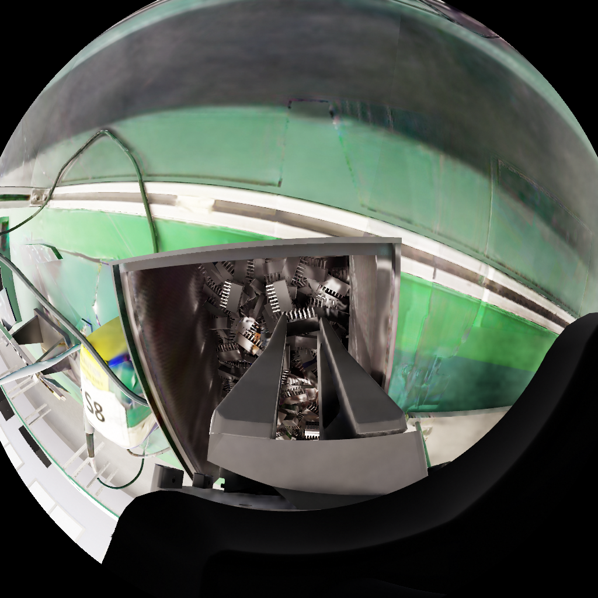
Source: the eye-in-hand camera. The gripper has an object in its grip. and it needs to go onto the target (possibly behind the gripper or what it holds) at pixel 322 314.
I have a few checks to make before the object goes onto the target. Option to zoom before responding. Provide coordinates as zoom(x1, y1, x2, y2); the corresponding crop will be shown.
zoom(250, 250, 360, 360)
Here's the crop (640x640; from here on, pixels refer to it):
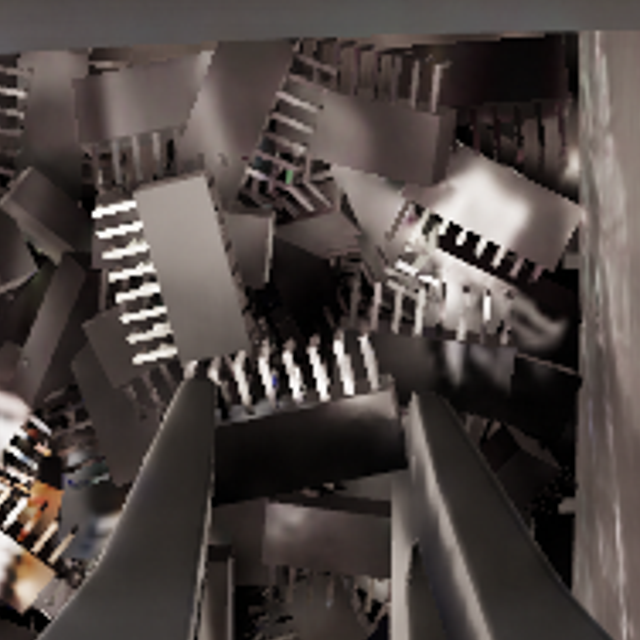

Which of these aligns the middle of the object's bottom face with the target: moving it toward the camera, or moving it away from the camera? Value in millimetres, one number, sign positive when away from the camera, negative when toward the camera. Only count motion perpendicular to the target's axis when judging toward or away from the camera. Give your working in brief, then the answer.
Leading end at (295, 407), target at (423, 373)
Gap along the axis ≈ 19.3 mm
Pushed straight on, it lands at (310, 351)
Its miss has a component of 7.3 px toward the camera
Scale that way ≈ 8.25 px/mm
Offset = 7.3 / 8.25 = 0.9 mm
So: 0.9

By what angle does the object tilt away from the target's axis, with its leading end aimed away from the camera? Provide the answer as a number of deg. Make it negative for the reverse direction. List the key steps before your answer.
Leading end at (295, 407)
10 mm back along its center line: (286, 444)
If it were straight, that would be at (285, 442)
The difference has a component of 2.1 px away from the camera
At about 9.8 px/mm, that's 2.1 / 9.8 = 0.2 mm
Its tail end leans asin(0.2 / 10) = 1° that way, so its leading end points toward the camera
So: -1

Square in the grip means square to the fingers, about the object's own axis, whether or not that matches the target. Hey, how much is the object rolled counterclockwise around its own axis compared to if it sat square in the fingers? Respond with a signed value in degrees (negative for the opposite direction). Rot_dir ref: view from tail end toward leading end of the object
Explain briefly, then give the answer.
Across its leading end, its midline runs from (198, 427) to (393, 386)
Square in the fingers, that would run from (195, 396) to (395, 418)
So it's rolled about 19° counterclockwise
So: 19

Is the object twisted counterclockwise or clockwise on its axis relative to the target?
counterclockwise

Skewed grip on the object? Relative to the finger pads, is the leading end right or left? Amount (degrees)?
right, 8 deg
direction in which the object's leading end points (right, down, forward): [0.09, -0.27, 0.96]
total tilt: 1 deg
